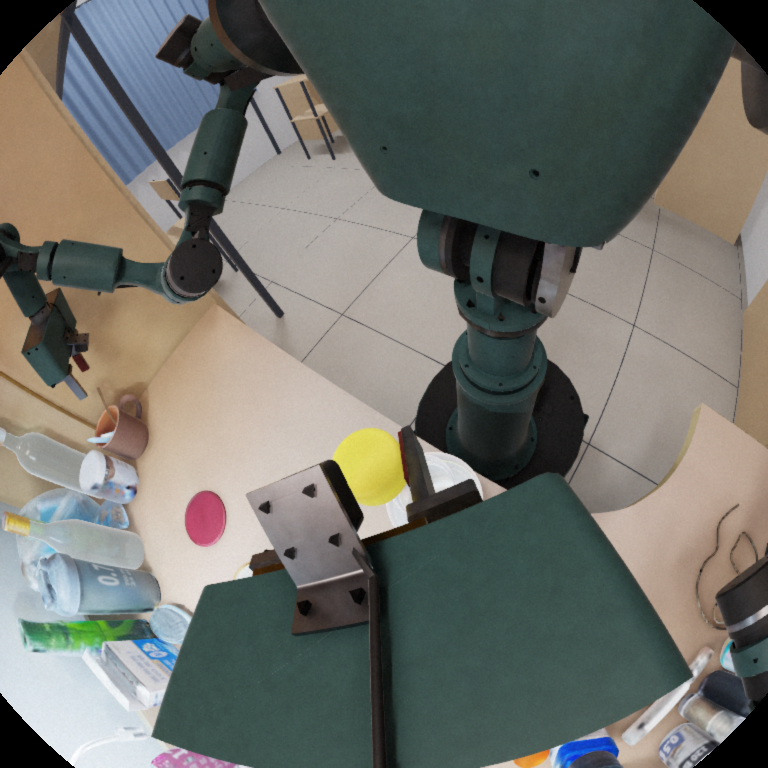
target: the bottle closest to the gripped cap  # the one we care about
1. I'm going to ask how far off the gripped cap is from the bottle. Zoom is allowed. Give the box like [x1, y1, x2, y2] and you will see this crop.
[270, 330, 520, 580]
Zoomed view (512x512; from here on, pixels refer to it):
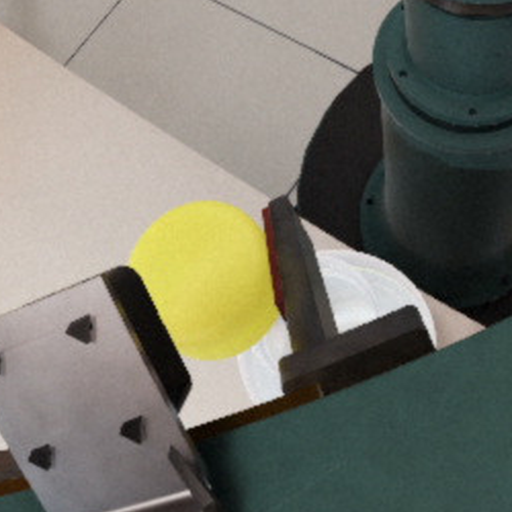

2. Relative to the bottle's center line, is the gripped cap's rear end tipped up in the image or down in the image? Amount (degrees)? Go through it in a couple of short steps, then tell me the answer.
Leading end at [216, 289]
10 mm back along its center line: [201, 277]
If it were straight, that would be at [205, 281]
The difference has a component of 4.1 px up in the image
At about 3.73 px/mm, that's 4.1 / 3.73 = 1.1 mm
Its rear end leans asin(1.1 / 10) = 6° that way, so its leading end points down in the image
=> 6° up

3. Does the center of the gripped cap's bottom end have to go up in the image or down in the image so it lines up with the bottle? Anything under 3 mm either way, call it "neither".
Down

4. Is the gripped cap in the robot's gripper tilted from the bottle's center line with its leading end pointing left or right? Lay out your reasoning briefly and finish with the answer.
Leading end at [216, 289]
10 mm back along its center line: [201, 277]
If it were straight, that would be at [205, 281]
The difference has a component of 4.4 px left
At about 3.71 px/mm, that's 4.4 / 3.71 = 1.2 mm
Its rear end leans asin(1.2 / 10) = 7° that way, so its leading end points right
=> Right
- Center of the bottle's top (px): [311, 318]
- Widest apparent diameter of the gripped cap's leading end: 148 px
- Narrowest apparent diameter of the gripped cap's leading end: 129 px
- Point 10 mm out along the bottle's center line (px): [305, 311]

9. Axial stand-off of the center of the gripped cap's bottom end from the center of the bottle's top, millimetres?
Hard to tell when looking along the axis: about 0 to 21 mm. A side view would help.
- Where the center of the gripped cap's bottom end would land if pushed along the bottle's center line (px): [227, 298]
